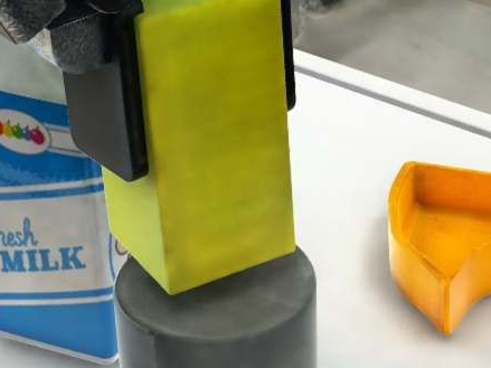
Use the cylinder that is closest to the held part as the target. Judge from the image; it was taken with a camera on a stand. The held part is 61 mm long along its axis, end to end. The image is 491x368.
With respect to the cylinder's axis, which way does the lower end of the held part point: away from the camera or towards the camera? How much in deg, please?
towards, 1 degree

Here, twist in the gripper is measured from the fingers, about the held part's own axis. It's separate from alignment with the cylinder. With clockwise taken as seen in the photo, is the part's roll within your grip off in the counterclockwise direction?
No

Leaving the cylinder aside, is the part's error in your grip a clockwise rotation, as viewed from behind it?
Yes

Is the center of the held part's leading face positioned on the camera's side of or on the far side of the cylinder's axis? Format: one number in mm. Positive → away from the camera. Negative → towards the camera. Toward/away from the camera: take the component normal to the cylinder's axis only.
3.1

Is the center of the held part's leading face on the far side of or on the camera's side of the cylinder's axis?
far side

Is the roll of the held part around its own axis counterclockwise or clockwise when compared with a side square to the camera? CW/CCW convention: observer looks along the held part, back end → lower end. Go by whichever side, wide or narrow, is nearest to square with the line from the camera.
counterclockwise

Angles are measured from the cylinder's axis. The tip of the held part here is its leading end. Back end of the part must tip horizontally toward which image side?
Right

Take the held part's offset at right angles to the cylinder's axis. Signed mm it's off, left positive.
1.9 mm

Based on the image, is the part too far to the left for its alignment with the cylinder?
Yes

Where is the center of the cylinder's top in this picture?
(213, 280)

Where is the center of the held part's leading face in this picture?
(201, 242)

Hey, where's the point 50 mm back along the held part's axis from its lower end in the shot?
(180, 26)

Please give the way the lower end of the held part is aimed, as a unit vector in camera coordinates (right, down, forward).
[0.06, 0.83, 0.55]

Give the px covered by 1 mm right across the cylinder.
4.7

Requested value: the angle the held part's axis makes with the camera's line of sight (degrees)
57 degrees

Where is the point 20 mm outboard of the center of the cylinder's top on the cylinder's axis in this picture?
(208, 199)

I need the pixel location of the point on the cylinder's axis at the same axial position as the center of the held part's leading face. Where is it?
(211, 250)

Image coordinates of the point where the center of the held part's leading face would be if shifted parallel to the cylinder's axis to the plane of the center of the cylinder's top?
(203, 272)

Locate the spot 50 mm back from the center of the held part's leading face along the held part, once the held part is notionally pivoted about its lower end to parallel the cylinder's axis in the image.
(188, 27)

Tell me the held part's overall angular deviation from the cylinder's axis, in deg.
2 degrees
